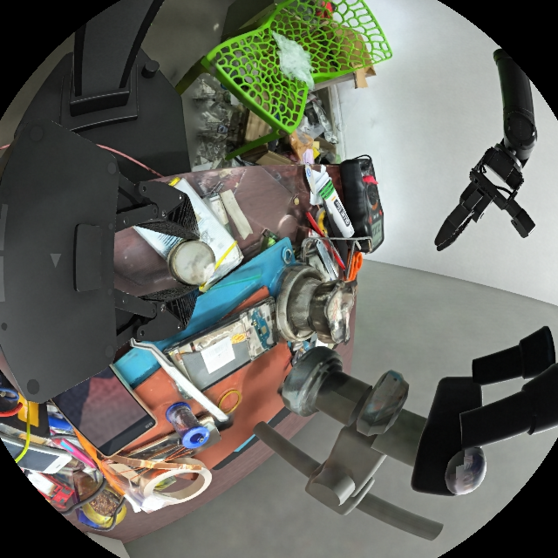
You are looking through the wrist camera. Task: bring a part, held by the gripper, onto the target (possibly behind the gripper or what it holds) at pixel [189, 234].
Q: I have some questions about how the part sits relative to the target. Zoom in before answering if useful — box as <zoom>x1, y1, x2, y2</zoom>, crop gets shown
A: <zoom>20, 70, 290, 340</zoom>
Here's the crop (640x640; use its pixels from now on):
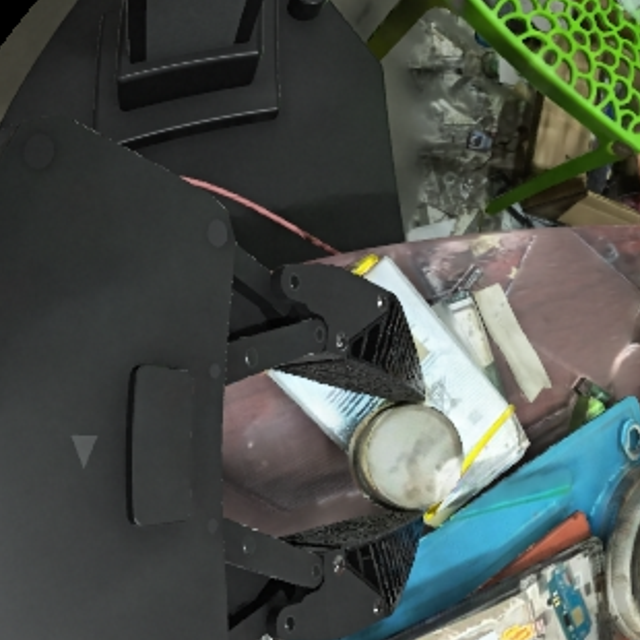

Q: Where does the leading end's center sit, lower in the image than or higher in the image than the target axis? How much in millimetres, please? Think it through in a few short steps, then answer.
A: Leading end at (399, 456), target at (400, 390)
Gap along the axis ≈ 12.2 mm
Pushed straight on, it lands at (389, 452)
Its miss has a component of 62.7 px down in the image
Scale that way ≈ 2.44 px/mm
Offset = 62.7 / 2.44 = 25.7 mm
Answer: 25.7 mm lower

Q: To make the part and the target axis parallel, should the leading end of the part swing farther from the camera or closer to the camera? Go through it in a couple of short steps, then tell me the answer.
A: If it were straight, the part would be seen about 23° from end-on
It's seen about 16° from end-on
Its rear end leans 23 - 16 = 7° closer to the camera, so its leading end points farther from the camera
Answer: Closer

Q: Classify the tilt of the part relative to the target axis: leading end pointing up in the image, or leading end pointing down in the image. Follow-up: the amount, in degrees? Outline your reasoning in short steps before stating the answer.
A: Leading end at (399, 456)
20 mm back along its center line: (415, 456)
If it were straight, that would be at (419, 464)
The difference has a component of 7.2 px up in the image
At about 2.79 px/mm, that's 7.2 / 2.79 = 2.6 mm
Its rear end leans asin(2.6 / 20) = 7° that way, so its leading end points down in the image
Answer: 7° down
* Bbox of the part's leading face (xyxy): [348, 402, 448, 510]
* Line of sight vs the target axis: 22°
